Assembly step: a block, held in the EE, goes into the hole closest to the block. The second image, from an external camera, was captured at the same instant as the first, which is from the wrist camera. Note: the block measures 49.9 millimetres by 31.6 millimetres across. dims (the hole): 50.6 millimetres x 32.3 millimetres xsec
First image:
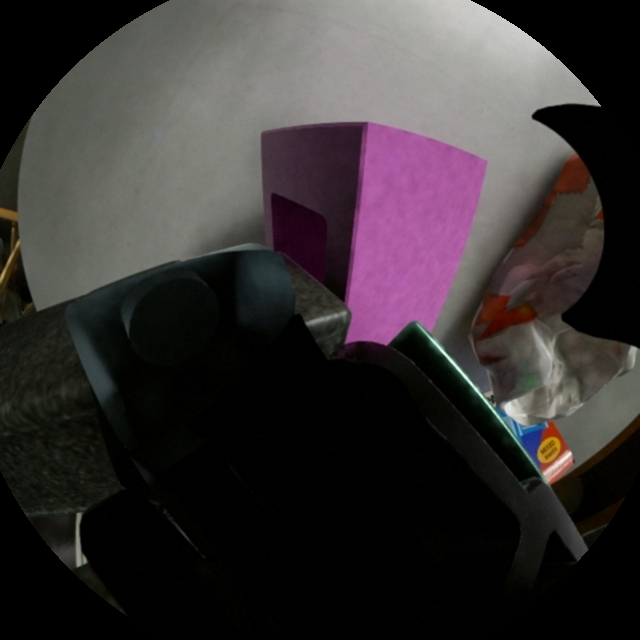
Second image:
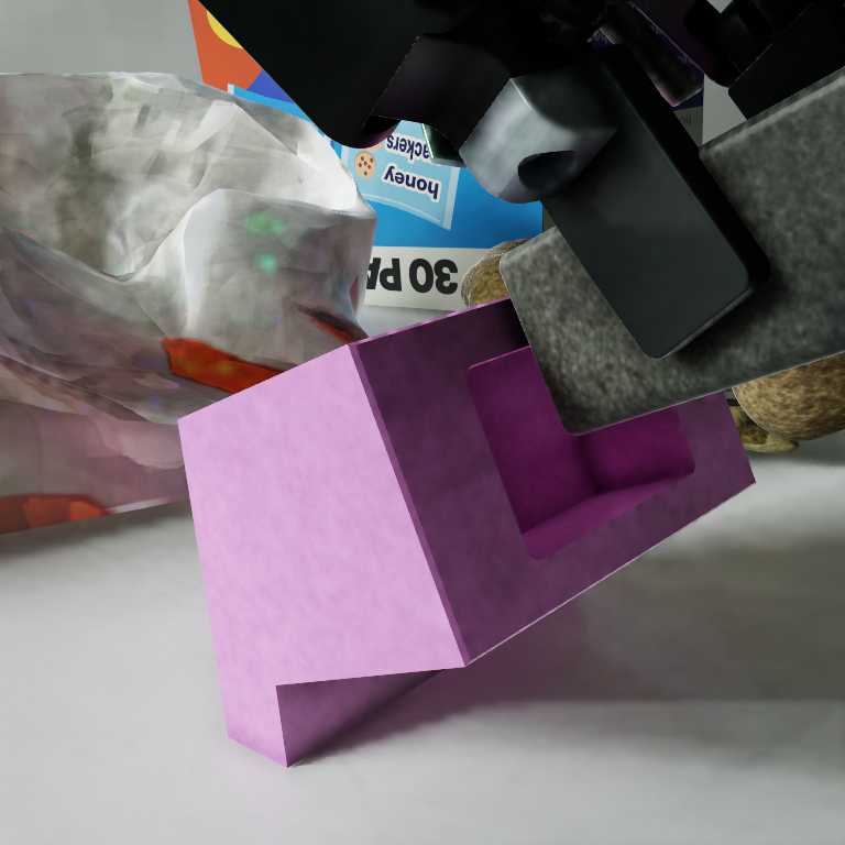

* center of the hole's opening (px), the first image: (294, 282)
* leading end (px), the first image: (303, 350)
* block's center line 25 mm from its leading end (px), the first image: (220, 378)
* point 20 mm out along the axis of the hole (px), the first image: (231, 302)
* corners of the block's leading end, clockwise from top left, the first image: (284, 249), (359, 309), (321, 432), (277, 369)
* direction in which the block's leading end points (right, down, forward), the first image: [0.82, -0.24, 0.51]
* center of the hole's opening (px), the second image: (590, 424)
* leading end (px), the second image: (624, 313)
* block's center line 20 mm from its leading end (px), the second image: (711, 276)
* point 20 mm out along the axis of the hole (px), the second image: (687, 396)
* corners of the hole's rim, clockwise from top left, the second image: (461, 369), (639, 306), (698, 470), (532, 565)
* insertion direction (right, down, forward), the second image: [-0.65, 0.22, 0.72]
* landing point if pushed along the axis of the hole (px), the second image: (600, 322)
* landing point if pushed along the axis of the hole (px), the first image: (320, 343)
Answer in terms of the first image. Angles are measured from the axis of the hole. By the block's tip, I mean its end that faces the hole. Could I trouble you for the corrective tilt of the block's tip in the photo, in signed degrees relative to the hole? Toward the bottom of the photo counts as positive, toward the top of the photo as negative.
-4°
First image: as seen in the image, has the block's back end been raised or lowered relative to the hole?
it's been raised.
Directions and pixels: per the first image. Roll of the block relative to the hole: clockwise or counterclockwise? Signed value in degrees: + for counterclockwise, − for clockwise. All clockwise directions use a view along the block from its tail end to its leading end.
1
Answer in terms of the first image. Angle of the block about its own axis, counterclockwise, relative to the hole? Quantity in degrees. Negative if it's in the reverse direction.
1
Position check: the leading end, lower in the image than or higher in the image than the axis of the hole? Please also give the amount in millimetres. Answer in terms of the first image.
19.9 mm lower
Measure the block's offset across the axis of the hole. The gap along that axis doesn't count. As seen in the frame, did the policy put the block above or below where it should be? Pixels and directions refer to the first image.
Below
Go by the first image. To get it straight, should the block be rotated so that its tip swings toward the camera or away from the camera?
Toward the camera
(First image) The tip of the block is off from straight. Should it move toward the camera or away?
toward
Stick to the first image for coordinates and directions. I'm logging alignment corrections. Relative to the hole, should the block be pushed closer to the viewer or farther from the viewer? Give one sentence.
It should be pushed farther from the viewer.
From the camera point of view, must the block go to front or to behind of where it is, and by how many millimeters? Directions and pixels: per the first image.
To behind, 2.8 mm
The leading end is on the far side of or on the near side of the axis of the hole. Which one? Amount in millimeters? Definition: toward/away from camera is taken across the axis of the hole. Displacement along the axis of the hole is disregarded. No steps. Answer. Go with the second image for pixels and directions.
11.7 mm to the far side
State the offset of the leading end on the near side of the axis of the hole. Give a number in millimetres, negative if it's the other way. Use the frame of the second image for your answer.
-11.7
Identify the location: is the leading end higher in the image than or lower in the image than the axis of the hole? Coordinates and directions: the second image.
higher
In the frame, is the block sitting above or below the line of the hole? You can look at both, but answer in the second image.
Above
